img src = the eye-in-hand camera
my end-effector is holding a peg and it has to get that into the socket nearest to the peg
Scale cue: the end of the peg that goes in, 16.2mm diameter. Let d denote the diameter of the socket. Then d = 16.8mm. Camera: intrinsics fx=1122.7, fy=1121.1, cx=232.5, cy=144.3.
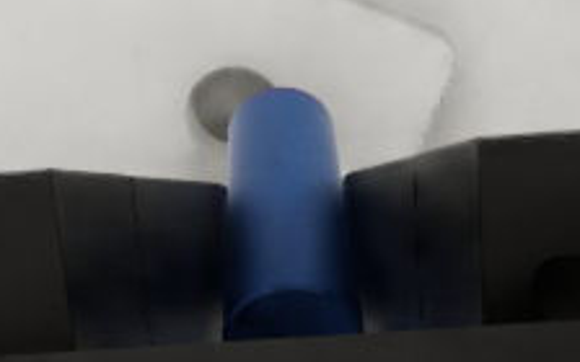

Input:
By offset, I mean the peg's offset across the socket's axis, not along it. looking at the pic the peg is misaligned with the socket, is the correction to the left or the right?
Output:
to the left
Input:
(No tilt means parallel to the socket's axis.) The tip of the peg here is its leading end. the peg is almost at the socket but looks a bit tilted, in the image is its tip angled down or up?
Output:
its tip is angled up.
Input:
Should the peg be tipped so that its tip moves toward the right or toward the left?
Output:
Its tip should move toward the right.
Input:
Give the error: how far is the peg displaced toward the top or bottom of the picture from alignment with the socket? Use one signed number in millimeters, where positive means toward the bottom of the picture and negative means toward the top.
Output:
-2.0 mm
